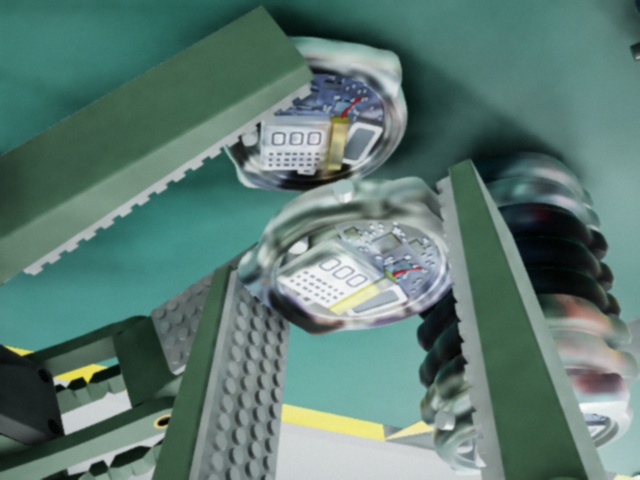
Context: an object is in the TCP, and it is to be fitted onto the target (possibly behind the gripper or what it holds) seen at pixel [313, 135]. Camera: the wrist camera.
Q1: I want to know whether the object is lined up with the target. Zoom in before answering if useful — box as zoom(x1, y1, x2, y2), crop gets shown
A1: zoom(180, 0, 570, 390)
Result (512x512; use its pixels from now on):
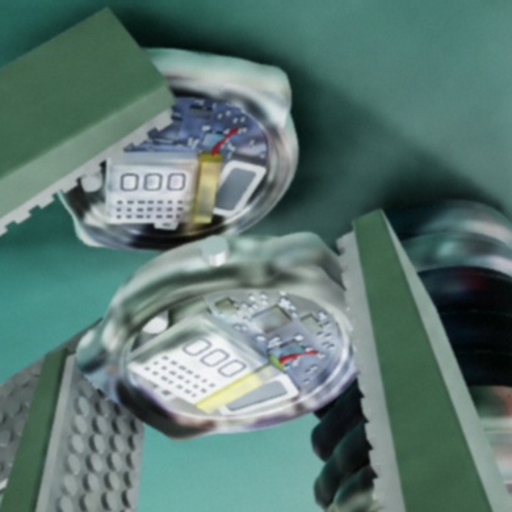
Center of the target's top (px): [175, 177]
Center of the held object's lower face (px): [231, 320]
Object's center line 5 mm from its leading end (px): [234, 343]
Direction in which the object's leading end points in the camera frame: [-0.07, -0.77, 0.63]
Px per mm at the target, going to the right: 5.5
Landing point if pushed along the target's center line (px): [212, 197]
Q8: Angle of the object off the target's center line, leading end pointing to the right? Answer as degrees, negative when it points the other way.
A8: +1
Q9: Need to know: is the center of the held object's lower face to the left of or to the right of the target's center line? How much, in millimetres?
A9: Right, 6.3 mm
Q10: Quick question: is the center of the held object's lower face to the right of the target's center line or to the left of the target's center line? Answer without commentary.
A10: Right
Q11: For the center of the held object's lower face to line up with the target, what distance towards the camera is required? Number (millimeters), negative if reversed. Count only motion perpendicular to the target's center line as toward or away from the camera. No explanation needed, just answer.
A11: +6.6
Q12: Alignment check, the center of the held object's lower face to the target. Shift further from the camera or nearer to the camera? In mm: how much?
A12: Nearer, 6.6 mm
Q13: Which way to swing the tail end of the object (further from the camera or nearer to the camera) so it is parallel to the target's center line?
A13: Further
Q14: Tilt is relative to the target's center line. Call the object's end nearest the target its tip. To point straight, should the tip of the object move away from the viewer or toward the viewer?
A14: toward
